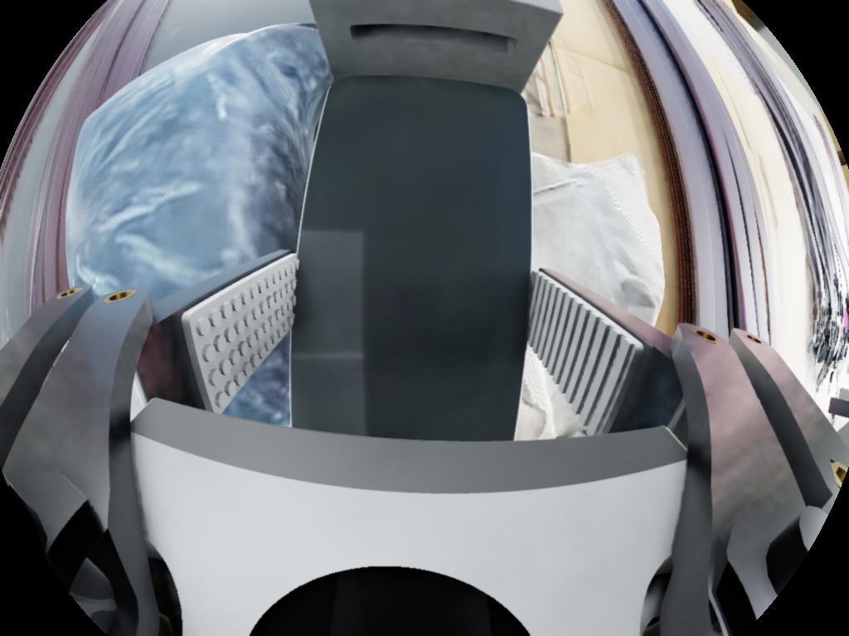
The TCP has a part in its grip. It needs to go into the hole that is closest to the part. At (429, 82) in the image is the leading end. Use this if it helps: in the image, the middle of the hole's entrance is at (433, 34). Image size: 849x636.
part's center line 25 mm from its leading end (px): (424, 132)
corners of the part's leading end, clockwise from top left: (341, 73), (518, 87), (511, 100), (344, 87)
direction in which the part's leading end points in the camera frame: [0.07, -1.00, -0.02]
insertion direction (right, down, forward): [0.07, -1.00, -0.02]
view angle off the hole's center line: 38.7 degrees

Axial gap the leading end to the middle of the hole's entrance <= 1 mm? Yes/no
no
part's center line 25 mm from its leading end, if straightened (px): (425, 132)

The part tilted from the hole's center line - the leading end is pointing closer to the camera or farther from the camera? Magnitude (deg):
0.1 degrees closer

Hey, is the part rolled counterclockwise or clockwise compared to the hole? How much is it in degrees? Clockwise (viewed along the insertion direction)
0.0 degrees

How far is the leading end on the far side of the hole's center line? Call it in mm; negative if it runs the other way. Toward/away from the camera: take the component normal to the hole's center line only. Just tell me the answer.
-7.1

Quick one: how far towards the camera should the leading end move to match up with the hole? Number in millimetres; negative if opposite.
-7.1
